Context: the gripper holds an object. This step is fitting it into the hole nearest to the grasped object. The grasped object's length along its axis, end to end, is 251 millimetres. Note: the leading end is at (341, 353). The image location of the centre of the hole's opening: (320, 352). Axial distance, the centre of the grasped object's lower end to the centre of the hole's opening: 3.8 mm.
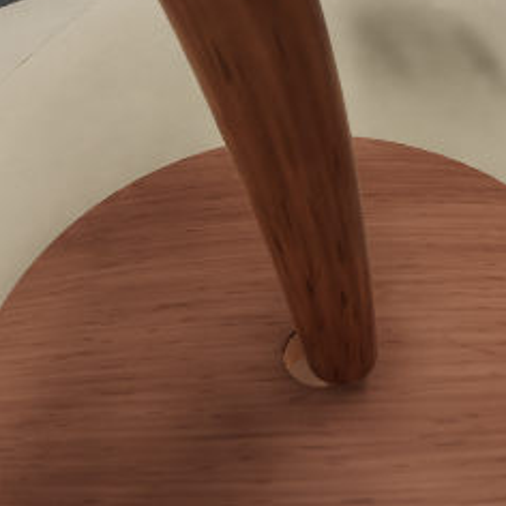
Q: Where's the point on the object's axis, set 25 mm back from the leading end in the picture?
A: (319, 249)
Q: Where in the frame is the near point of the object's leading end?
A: (340, 387)
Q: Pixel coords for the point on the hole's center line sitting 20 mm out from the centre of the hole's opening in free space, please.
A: (321, 272)
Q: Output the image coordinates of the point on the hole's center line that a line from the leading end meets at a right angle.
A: (320, 340)
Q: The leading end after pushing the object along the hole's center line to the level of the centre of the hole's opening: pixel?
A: (340, 366)
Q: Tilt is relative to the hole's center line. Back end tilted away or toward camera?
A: toward
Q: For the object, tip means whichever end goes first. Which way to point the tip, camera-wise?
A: Toward the camera.
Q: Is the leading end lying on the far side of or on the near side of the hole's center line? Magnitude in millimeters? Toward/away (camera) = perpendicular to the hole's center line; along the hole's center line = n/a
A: 2 mm to the near side
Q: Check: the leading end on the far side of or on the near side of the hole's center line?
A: Near side
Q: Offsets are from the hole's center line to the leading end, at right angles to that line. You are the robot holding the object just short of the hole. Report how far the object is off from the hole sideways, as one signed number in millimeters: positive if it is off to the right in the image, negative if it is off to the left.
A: +4 mm
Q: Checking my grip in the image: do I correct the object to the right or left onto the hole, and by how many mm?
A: Left, 4 mm
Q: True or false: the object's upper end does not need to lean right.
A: false
